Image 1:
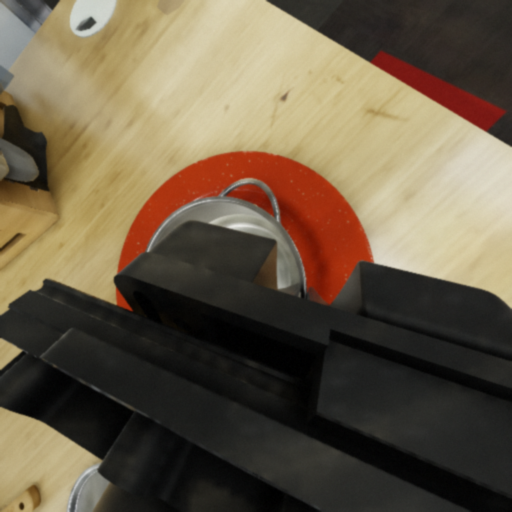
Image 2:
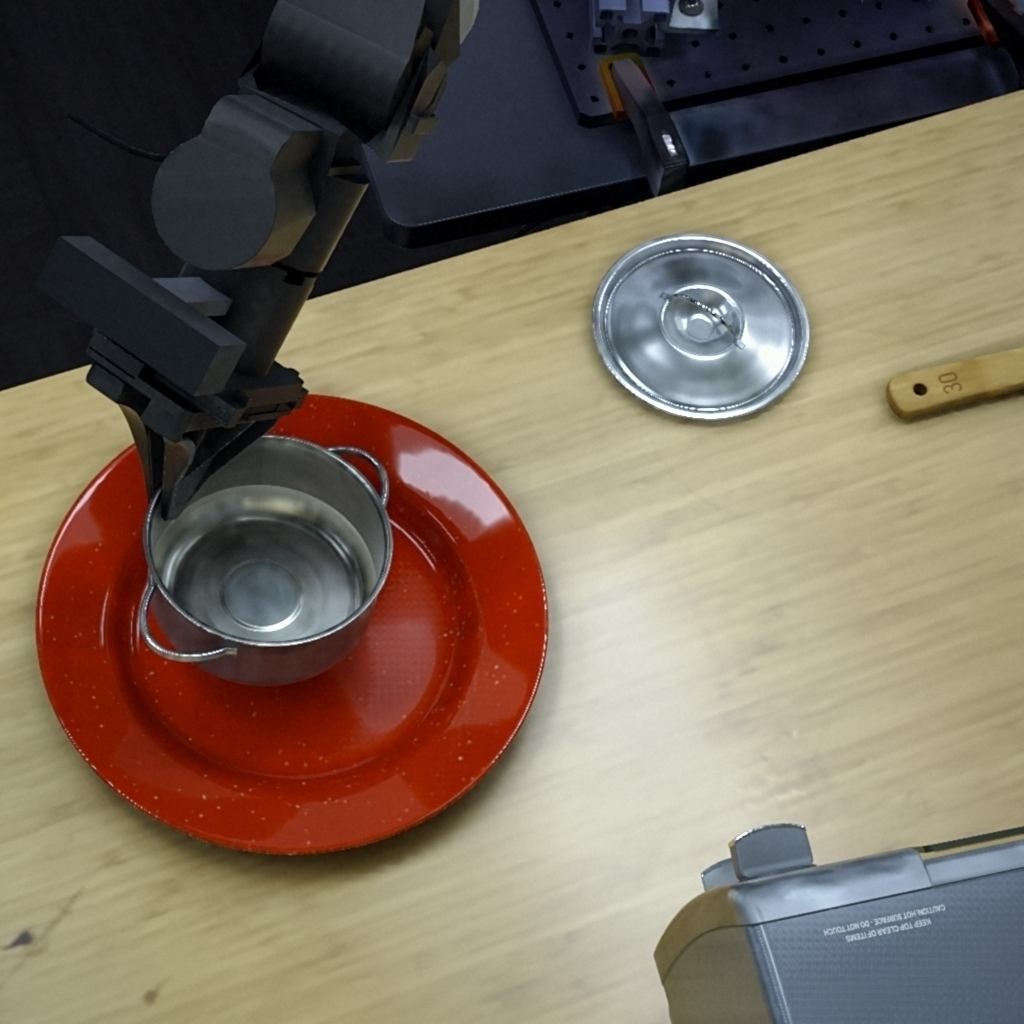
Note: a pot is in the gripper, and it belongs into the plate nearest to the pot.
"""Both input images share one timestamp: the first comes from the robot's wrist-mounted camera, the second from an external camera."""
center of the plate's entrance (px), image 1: (226, 280)
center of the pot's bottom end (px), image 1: (241, 279)
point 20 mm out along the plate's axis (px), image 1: (217, 281)
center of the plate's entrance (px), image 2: (293, 610)
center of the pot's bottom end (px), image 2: (261, 595)
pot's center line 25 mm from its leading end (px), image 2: (264, 569)
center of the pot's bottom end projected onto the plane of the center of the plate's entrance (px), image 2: (261, 599)
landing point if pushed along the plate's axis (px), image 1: (243, 279)

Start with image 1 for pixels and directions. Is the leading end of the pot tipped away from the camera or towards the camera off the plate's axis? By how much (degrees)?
2.0 deg towards

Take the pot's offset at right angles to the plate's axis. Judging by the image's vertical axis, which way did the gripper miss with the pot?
Up

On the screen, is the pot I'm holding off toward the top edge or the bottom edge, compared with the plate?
top

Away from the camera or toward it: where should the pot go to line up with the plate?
Away from it

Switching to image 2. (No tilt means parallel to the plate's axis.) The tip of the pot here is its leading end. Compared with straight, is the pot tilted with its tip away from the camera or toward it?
It's tilted with its tip toward the camera.

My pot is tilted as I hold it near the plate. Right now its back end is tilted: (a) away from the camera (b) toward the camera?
a
